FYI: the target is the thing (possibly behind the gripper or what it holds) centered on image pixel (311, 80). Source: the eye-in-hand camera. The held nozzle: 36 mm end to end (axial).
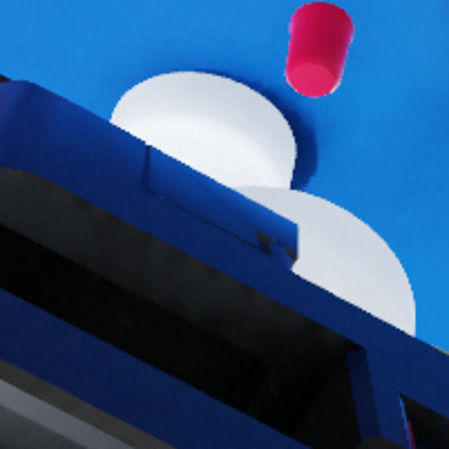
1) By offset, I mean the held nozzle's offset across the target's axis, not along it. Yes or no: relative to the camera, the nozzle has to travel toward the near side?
No

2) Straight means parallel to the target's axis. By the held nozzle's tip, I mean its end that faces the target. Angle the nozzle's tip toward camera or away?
toward
